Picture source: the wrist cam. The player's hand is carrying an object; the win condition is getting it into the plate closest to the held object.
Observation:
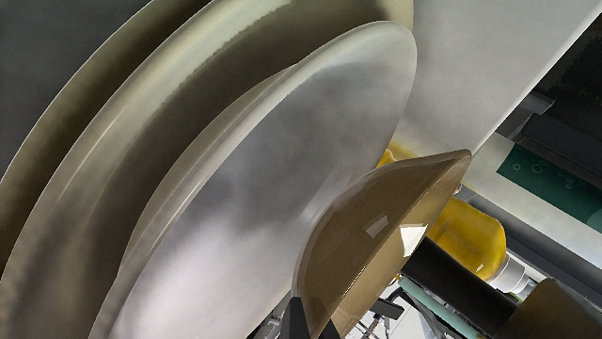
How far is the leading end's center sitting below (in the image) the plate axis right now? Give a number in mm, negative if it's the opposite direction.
-15.2
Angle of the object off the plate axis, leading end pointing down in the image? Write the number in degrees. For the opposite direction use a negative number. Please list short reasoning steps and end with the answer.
Leading end at [335, 221]
30 mm back along its center line: [386, 261]
If it were straight, that would be at [388, 260]
The difference has a component of 2.5 px down in the image
At about 2.21 px/mm, that's 2.5 / 2.21 = 1.1 mm
Its rear end leans asin(1.1 / 30) = 2° that way, so its leading end points up in the image
=> -2
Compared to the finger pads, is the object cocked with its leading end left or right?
Left
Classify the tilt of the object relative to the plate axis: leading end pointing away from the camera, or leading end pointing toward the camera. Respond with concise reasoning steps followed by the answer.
If it were straight, the object would be seen about 81° from end-on
It's seen about 74° from end-on
Its rear end leans 81 - 74 = 7° toward the camera, so its leading end points away from the camera
=> Away
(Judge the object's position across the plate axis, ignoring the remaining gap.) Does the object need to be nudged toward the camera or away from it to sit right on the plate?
Toward it
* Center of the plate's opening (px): [296, 231]
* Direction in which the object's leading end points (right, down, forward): [-0.72, -0.54, 0.43]
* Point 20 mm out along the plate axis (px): [331, 259]
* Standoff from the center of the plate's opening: 9.2 mm
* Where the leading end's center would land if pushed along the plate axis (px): [320, 210]
